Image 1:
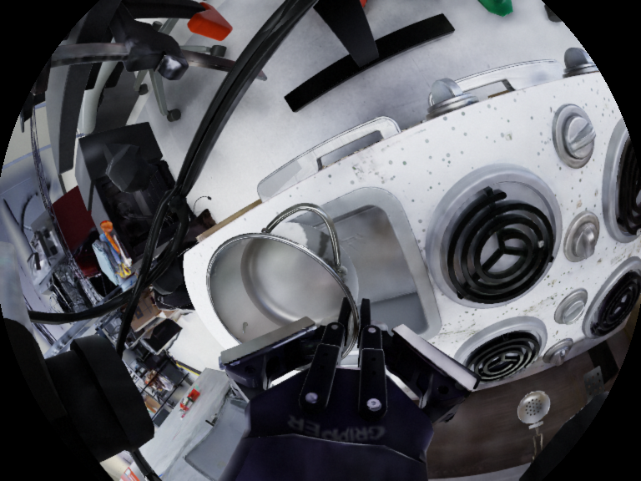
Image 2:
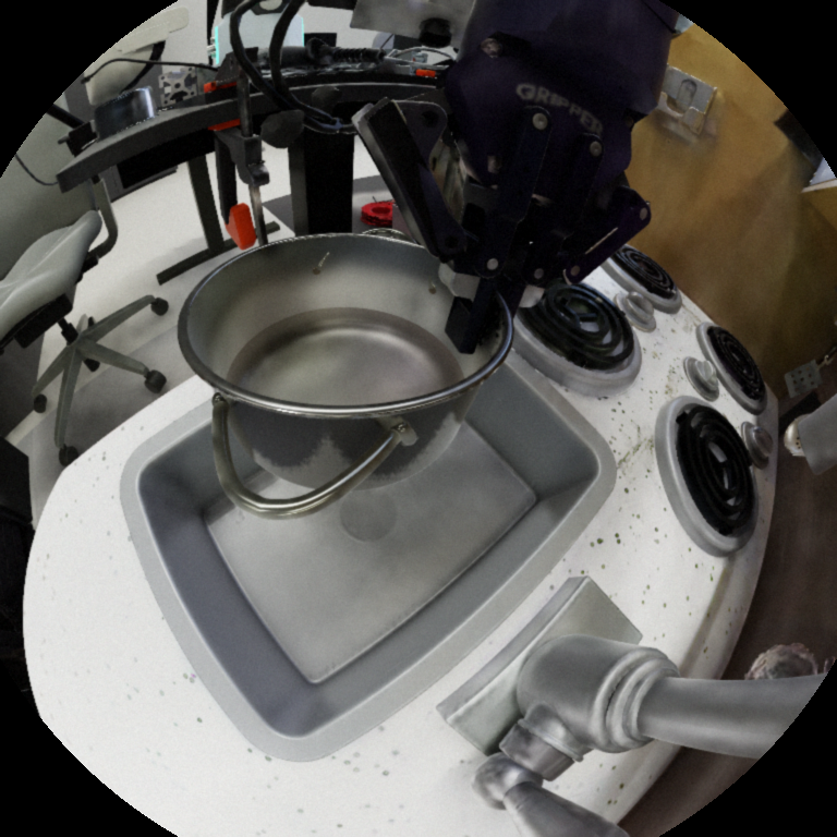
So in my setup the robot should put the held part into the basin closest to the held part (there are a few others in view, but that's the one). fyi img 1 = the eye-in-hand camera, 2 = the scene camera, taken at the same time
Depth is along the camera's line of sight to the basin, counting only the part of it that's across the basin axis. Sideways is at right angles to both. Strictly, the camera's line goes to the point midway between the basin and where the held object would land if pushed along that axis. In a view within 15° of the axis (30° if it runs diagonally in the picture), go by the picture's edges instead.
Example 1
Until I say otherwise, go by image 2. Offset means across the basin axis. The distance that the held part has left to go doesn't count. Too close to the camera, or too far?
Too far.
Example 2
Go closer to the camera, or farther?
Closer.
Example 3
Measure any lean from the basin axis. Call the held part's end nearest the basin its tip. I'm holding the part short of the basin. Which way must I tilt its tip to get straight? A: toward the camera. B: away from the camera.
B
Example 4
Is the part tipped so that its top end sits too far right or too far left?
right
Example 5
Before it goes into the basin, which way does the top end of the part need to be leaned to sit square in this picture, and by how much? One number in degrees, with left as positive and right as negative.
3.3°
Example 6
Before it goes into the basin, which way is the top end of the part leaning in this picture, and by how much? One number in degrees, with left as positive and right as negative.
-3.3°
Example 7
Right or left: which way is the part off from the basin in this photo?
It's off to the left.
